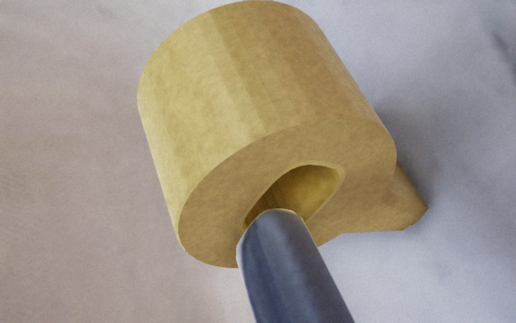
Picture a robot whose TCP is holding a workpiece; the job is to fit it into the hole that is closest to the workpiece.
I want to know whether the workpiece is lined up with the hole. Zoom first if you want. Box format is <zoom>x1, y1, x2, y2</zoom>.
<zoom>110, 13, 420, 323</zoom>
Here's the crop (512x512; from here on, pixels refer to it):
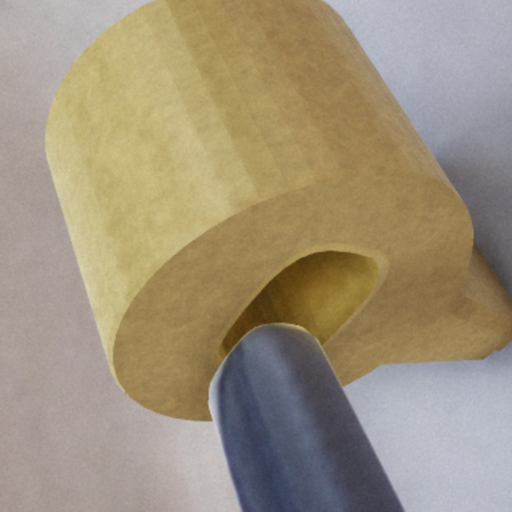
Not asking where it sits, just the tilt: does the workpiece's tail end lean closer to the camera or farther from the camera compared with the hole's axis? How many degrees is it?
4 degrees closer
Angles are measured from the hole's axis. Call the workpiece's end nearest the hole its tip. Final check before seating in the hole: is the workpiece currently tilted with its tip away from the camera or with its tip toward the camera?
It is tilted with its tip 4° away from the camera.
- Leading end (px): x=251, y=347
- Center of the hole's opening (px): x=299, y=313
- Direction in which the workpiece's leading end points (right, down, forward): [-0.31, -0.71, 0.64]
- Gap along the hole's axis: 1 mm
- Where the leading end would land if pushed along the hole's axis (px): x=246, y=335
